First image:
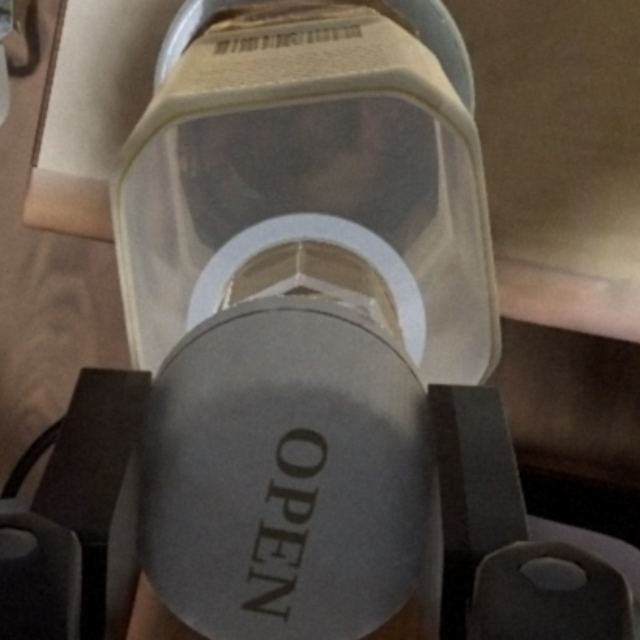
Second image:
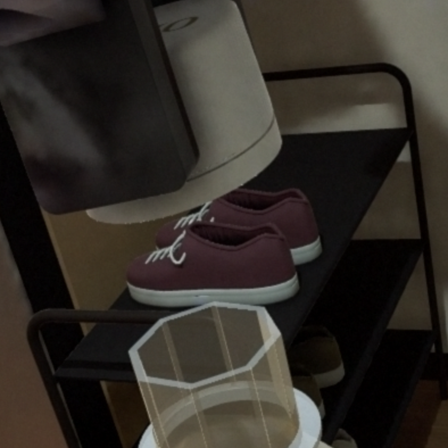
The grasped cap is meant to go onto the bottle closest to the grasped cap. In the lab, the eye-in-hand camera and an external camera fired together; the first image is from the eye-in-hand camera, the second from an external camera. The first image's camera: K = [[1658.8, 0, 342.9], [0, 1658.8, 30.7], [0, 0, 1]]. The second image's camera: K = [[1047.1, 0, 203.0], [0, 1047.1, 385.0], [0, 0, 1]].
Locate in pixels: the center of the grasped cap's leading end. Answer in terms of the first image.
[288, 429]
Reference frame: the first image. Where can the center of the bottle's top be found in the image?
[304, 374]
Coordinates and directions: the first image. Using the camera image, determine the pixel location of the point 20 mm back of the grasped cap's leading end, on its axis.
[283, 521]
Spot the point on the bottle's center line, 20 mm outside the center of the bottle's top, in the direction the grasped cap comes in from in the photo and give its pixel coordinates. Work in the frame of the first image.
[303, 430]
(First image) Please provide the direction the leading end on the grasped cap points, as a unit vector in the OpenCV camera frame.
[-0.01, -0.20, 0.98]
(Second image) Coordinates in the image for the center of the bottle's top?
[203, 342]
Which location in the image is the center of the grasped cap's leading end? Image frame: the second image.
[182, 173]
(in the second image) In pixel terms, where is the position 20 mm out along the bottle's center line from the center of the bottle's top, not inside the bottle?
[173, 234]
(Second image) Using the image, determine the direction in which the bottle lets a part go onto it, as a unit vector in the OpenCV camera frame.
[0.22, 0.81, 0.55]
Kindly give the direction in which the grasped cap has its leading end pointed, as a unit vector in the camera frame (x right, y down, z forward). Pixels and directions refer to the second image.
[0.32, 0.80, 0.51]
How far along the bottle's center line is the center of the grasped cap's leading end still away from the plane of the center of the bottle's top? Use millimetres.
29.1 mm
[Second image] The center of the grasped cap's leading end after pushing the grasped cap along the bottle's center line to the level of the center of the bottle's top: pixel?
[224, 335]
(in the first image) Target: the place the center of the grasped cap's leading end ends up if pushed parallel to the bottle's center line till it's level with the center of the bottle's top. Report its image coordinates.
[292, 349]
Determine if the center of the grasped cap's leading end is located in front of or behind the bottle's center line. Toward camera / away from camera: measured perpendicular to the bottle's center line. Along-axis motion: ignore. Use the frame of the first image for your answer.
in front
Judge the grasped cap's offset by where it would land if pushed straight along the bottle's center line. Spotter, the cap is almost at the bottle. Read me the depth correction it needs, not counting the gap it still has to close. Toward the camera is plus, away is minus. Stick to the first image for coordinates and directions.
-3.2 mm
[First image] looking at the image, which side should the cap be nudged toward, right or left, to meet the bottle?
right
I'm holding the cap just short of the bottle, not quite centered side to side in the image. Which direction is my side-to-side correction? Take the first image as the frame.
Rightward.
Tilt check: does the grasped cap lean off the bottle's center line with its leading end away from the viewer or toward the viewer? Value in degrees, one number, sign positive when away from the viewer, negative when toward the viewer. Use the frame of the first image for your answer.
-6
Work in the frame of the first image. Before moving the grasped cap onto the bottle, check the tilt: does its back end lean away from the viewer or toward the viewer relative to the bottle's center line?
away
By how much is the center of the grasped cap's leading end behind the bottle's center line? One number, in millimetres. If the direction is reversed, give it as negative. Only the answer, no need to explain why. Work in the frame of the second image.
0.4
